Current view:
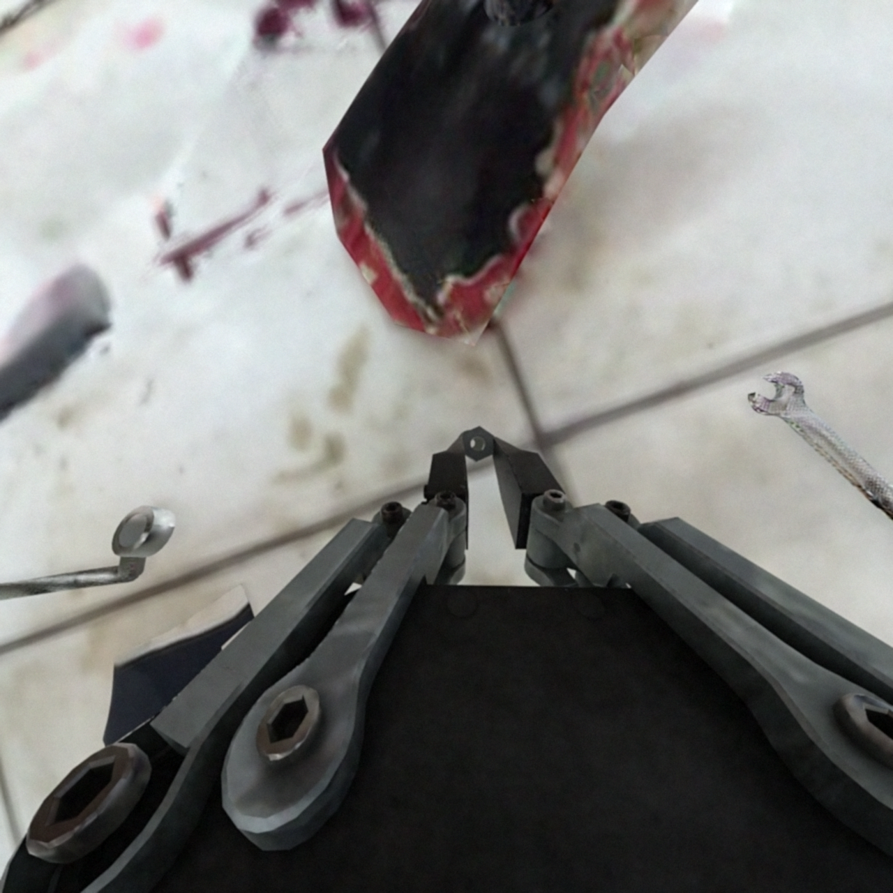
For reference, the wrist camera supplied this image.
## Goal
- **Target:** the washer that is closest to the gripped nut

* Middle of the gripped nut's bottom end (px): x=476, y=445
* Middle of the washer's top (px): x=470, y=443
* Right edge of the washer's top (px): x=483, y=443
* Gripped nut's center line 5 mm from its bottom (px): x=477, y=444
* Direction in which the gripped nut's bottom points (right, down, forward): [0.03, 0.12, 0.99]
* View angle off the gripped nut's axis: 8 deg

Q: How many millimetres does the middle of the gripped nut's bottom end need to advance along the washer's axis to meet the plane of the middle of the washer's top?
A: Unclear from nearly end-on: probably 22 to 39 mm. A side view would settle it.
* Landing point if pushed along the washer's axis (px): x=476, y=446

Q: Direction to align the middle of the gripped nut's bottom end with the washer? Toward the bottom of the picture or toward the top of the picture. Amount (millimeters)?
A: 2 mm up
